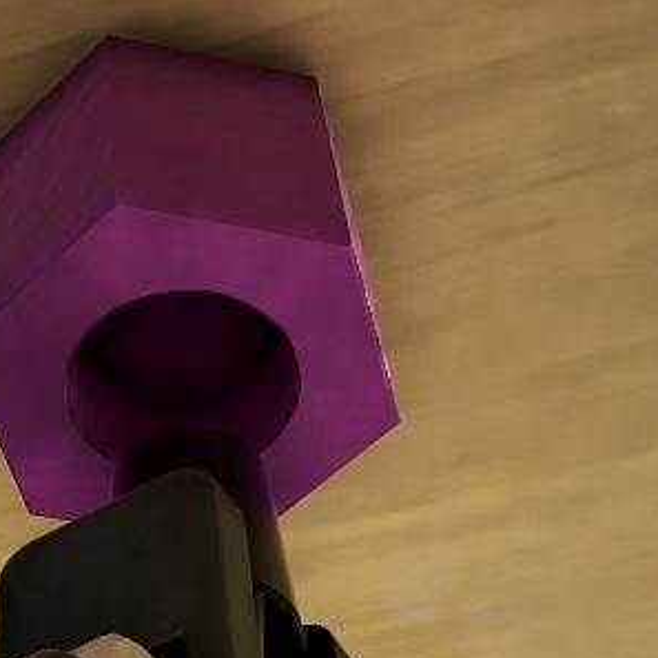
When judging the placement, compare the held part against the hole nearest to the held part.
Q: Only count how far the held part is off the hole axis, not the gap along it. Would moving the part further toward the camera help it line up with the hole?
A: Yes
